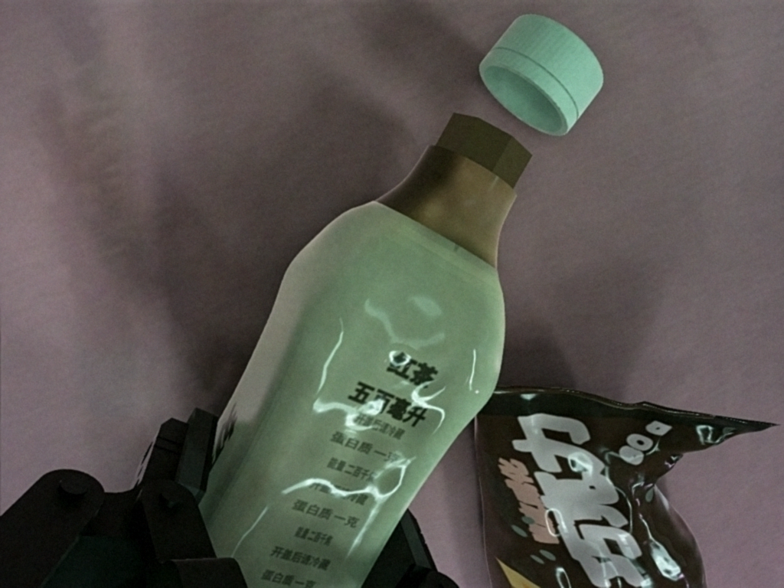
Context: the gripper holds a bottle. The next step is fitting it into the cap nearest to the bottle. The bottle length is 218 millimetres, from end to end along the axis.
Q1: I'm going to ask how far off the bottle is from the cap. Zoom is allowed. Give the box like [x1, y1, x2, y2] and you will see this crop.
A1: [290, 20, 730, 460]
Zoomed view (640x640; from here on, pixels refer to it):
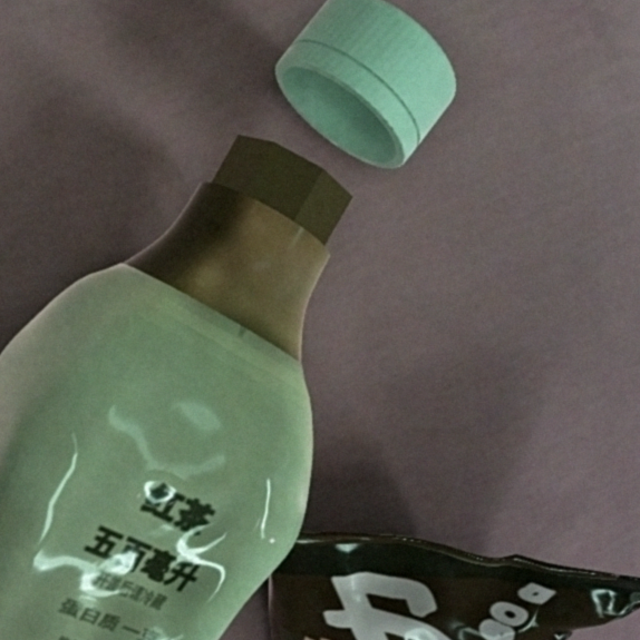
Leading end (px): [293, 172]
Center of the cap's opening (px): [338, 116]
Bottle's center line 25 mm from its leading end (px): [227, 288]
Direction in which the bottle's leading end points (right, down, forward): [0.49, -0.87, -0.08]
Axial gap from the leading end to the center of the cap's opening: 14.6 mm
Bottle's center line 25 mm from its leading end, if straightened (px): [210, 277]
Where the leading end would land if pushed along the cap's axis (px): [342, 109]

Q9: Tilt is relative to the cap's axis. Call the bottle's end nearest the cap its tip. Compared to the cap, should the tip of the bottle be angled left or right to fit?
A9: Right.

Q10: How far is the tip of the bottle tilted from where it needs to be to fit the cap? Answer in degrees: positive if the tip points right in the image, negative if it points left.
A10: -9°

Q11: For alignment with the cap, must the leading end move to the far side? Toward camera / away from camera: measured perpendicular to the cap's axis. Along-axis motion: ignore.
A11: Yes

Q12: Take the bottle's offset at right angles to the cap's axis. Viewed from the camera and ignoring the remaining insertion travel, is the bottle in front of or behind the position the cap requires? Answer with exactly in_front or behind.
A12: in_front

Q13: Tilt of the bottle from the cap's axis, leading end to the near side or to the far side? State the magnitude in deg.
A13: 0 degrees
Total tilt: 9 degrees
